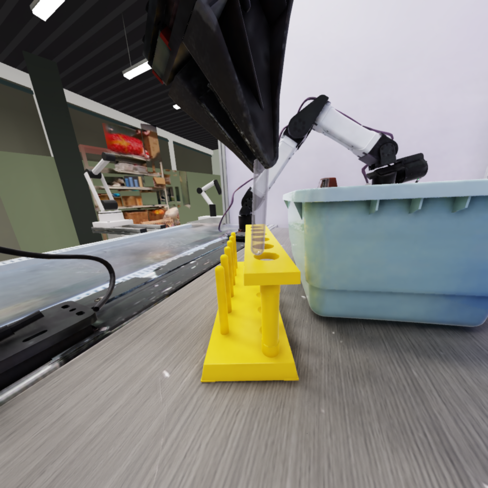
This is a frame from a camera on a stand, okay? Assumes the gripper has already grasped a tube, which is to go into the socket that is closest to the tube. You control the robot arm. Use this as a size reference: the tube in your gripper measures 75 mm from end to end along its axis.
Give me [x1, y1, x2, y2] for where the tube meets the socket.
[210, 200, 310, 300]
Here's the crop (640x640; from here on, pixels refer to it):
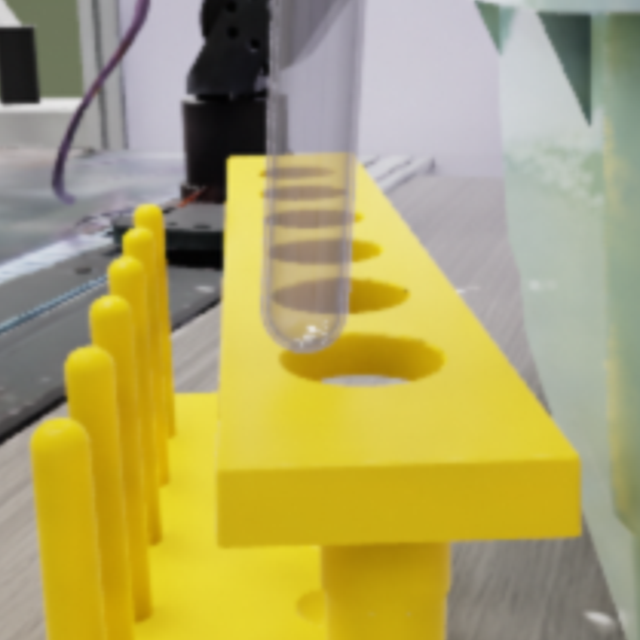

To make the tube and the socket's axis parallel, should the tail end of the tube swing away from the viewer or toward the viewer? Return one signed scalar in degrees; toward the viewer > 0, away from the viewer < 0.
6

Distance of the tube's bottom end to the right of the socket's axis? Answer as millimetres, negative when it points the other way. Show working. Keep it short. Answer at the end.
Leading end at (302, 351), socket at (361, 357)
Gap along the axis ≈ 2.2 mm
Pushed straight in, it lands at (302, 367)
Its miss has a component of 59.7 px to the left
Scale that way ≈ 7.53 px/mm
Offset = 59.7 / 7.53 = 7.9 mm
Final answer: -7.9

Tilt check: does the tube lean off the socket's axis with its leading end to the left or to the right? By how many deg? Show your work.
Leading end at (302, 351)
30 mm back along its center line: (313, 123)
If it were straight, that would be at (296, 124)
The difference has a component of 16.5 px to the right
At about 7.96 px/mm, that's 16.5 / 7.96 = 2.1 mm
Its tail end leans asin(2.1 / 30) = 4° that way, so its leading end points to the left
Final answer: 4° left
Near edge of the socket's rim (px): (364, 385)
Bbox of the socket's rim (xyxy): [281, 333, 444, 385]
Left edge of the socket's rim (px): (281, 358)
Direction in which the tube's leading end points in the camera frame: [-0.04, 0.99, 0.16]
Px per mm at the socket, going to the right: 7.5
